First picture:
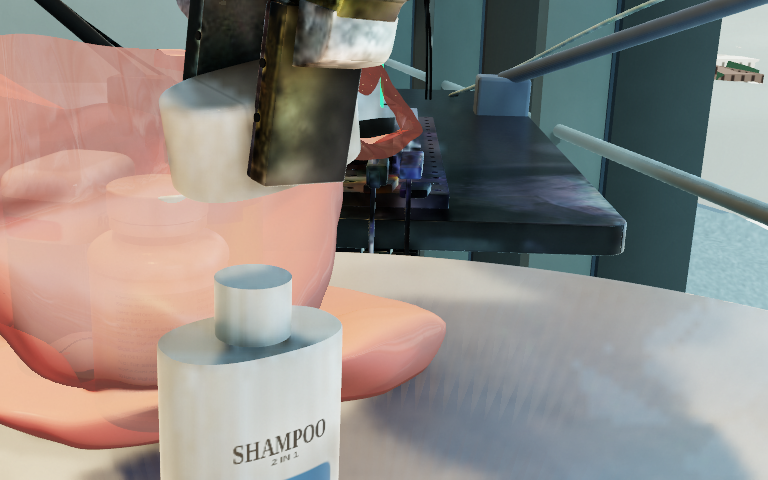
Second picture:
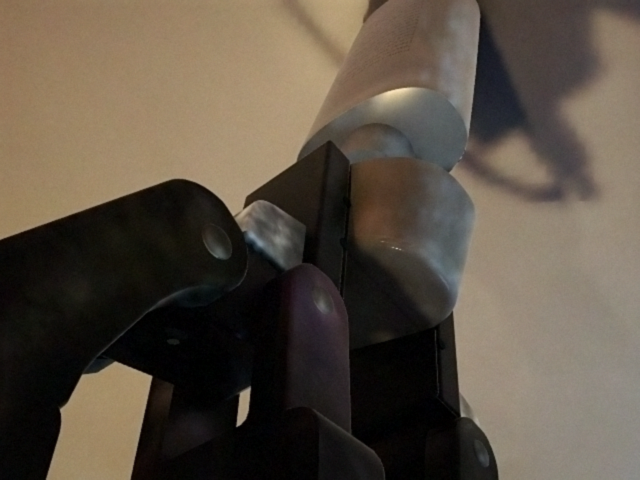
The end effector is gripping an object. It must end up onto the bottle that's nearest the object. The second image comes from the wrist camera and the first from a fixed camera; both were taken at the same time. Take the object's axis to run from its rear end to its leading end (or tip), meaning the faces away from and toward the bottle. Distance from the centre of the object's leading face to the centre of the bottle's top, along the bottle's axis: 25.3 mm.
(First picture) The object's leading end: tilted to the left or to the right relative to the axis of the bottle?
right
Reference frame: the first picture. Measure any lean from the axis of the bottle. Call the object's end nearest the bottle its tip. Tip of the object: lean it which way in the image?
Left
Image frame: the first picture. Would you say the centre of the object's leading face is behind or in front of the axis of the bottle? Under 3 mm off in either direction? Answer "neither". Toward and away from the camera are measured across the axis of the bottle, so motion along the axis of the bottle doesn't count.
behind
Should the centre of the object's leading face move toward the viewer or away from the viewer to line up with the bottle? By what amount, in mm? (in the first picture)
toward, 5.7 mm
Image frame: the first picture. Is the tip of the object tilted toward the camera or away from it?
away
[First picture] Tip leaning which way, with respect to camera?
Away from the camera.
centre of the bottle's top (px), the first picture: [253, 276]
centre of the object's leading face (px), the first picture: [269, 164]
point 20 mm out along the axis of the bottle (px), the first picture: [253, 192]
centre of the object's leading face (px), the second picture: [365, 223]
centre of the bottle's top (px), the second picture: [368, 184]
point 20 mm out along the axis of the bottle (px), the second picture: [354, 232]
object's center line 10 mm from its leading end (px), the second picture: [352, 260]
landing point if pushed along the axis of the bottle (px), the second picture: [382, 162]
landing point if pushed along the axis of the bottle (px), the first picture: [268, 268]
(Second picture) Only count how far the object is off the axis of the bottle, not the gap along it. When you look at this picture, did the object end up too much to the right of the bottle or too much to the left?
right
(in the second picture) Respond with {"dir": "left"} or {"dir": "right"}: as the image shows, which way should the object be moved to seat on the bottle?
{"dir": "left"}
